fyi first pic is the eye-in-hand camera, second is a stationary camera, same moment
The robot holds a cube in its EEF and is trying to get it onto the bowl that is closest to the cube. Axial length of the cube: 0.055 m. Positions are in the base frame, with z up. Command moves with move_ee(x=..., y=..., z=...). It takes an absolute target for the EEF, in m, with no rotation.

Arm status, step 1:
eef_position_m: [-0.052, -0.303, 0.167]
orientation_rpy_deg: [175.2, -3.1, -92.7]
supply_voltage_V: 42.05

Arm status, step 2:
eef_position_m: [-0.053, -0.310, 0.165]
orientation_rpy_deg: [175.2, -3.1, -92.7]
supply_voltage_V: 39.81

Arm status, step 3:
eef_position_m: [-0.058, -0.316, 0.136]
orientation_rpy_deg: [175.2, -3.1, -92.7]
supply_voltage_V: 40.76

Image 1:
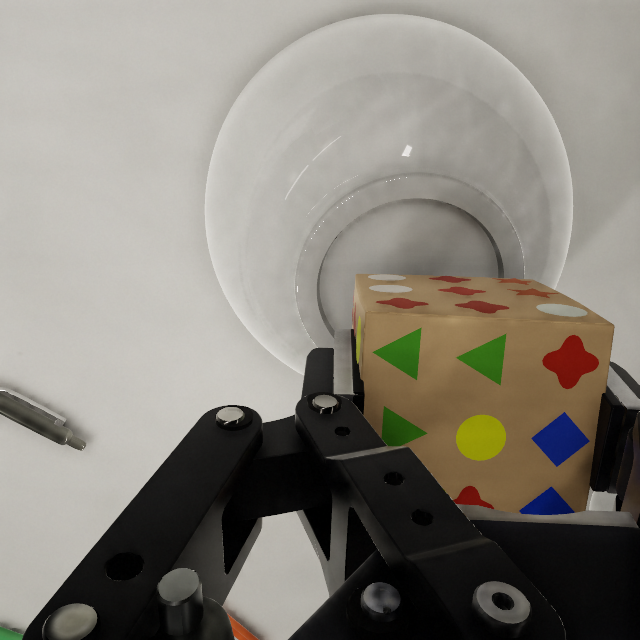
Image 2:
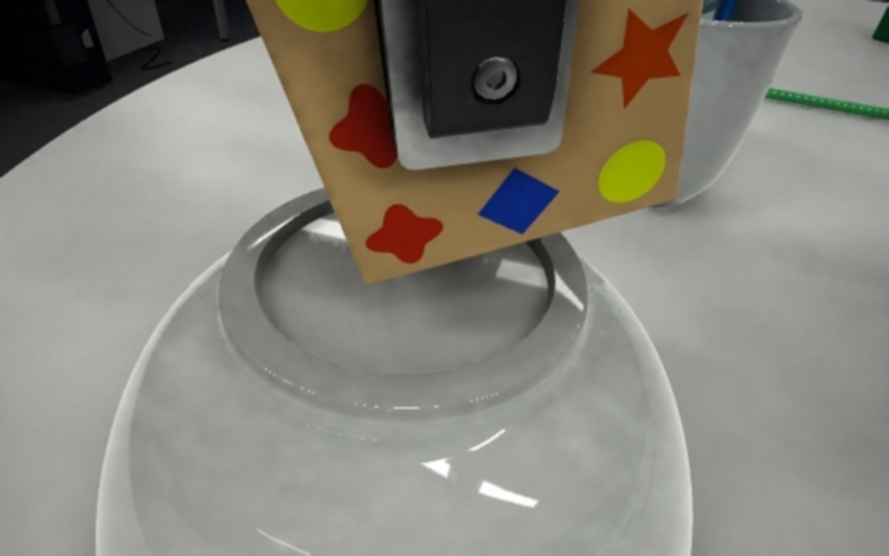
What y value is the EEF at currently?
-0.316

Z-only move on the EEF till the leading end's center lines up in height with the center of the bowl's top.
move_ee(x=-0.058, y=-0.316, z=0.116)

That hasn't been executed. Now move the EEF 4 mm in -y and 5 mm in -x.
move_ee(x=-0.063, y=-0.320, z=0.136)
